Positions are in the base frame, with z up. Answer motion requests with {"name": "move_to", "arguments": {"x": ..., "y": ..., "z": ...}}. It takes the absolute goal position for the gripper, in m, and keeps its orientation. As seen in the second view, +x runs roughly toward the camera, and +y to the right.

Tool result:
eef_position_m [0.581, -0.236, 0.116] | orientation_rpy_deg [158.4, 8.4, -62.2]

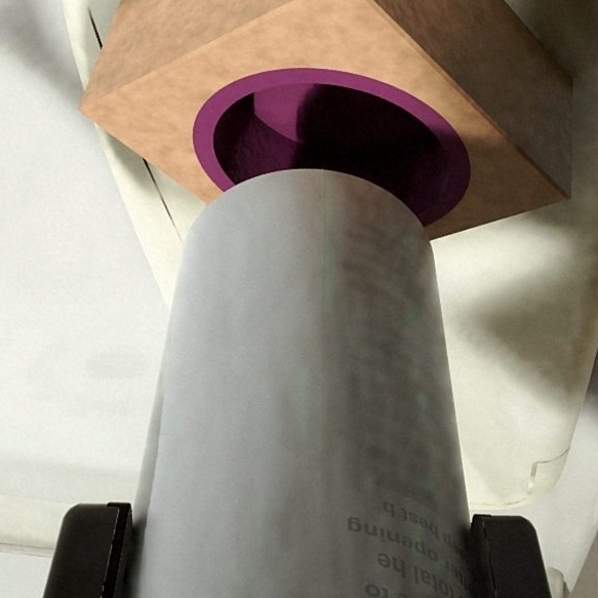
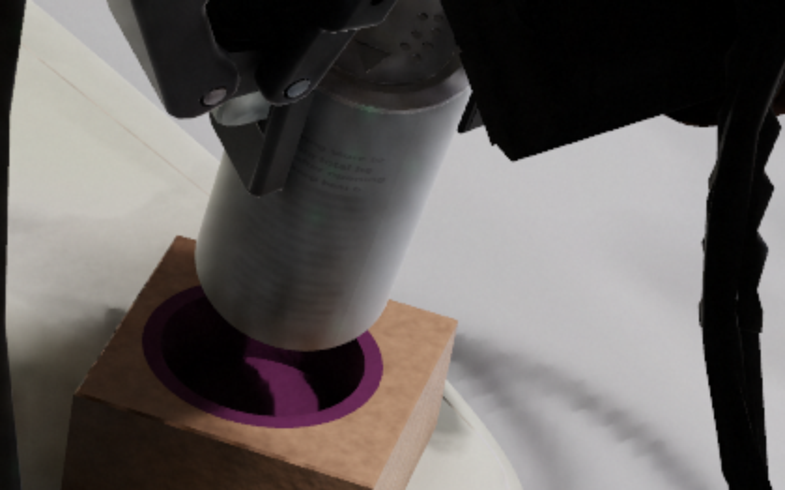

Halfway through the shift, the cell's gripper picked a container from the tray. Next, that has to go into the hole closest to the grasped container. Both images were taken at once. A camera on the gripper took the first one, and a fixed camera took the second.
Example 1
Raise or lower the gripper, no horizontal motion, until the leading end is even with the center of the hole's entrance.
{"name": "move_to", "arguments": {"x": 0.581, "y": -0.236, "z": 0.089}}

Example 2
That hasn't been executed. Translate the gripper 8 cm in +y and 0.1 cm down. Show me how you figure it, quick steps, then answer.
Now at [0.581, -0.236, 0.116]
Move by [0.000, 0.080, -0.001]
x: 0.581 + 0.000 = 0.581
y: -0.236 + 0.080 = -0.156
z: 0.116 - 0.001 = 0.115
So: {"name": "move_to", "arguments": {"x": 0.581, "y": -0.156, "z": 0.115}}

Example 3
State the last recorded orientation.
[158.4, 8.4, -62.2]
